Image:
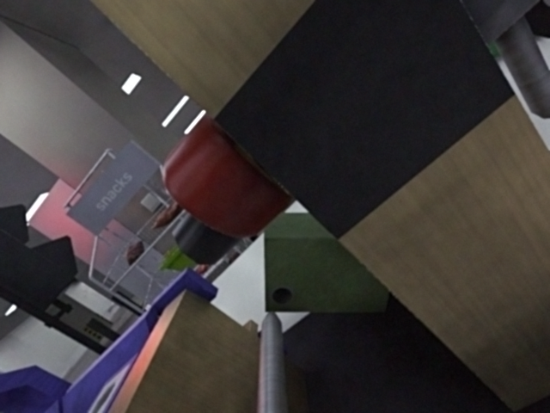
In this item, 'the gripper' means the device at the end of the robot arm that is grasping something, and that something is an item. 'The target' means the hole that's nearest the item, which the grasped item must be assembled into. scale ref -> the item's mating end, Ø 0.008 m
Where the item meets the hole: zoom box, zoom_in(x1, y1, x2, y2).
zoom_in(200, 250, 350, 400)
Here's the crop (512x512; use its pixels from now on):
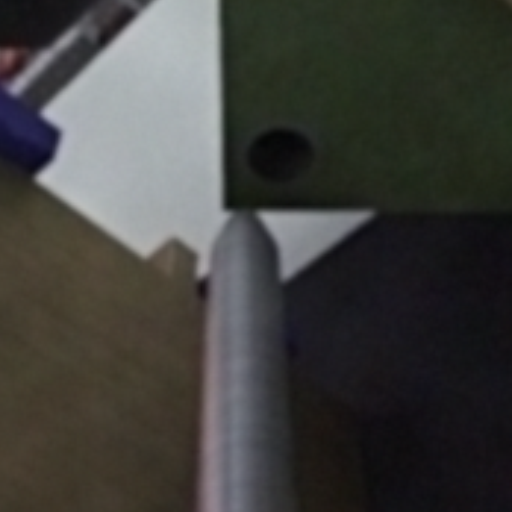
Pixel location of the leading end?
(244, 227)
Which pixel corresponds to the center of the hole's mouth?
(280, 155)
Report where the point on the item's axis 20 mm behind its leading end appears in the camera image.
(245, 361)
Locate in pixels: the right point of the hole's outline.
(314, 154)
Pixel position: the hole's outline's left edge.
(246, 156)
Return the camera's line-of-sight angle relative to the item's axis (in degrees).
36.1
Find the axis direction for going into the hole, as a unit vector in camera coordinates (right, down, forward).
[-0.01, -0.35, 0.94]
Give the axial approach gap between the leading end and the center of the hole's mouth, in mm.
20.2
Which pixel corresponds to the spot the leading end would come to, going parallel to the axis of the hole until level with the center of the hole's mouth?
(245, 117)
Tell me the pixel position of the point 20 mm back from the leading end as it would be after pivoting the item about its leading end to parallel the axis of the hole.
(242, 385)
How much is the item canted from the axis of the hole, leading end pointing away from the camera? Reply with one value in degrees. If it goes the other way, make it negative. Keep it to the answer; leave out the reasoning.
8.8
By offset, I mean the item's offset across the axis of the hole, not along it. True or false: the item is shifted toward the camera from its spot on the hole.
True
